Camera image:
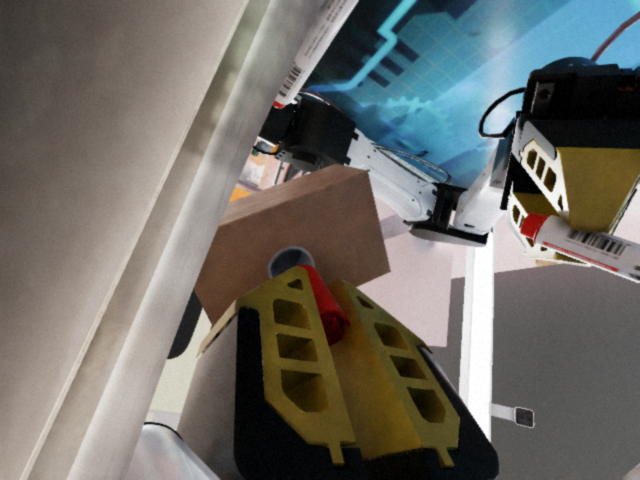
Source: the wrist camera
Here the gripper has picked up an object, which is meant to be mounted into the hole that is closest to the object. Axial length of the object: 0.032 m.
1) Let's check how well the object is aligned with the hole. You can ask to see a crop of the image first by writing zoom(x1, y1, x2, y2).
zoom(240, 220, 390, 370)
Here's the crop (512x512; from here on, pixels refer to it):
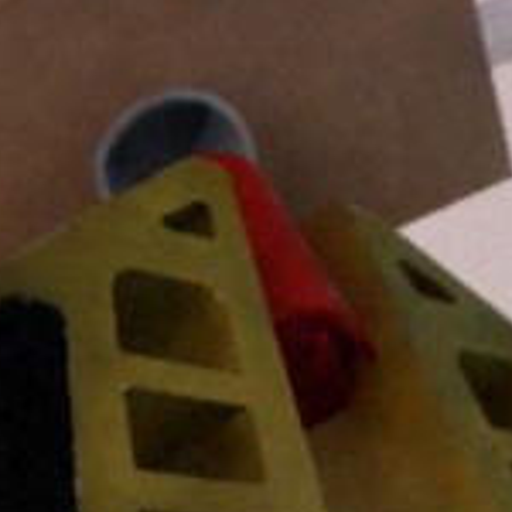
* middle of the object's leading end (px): (208, 209)
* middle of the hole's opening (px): (177, 165)
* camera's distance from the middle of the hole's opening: 14.1 cm
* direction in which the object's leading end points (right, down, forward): [-0.30, -0.38, 0.88]
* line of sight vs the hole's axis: 26°
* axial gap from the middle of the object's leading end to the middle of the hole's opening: 10.1 mm
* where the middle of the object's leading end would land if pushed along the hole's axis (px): (188, 177)
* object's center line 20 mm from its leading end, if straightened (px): (257, 287)

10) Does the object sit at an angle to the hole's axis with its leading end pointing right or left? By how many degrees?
1° right

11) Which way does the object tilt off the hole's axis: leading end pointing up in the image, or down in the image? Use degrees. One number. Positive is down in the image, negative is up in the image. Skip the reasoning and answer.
-5

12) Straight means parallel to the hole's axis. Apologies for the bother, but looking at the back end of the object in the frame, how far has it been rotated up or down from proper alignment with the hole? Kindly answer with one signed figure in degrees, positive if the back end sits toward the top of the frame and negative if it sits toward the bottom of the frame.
-5°

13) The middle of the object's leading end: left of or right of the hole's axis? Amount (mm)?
1.4 mm right
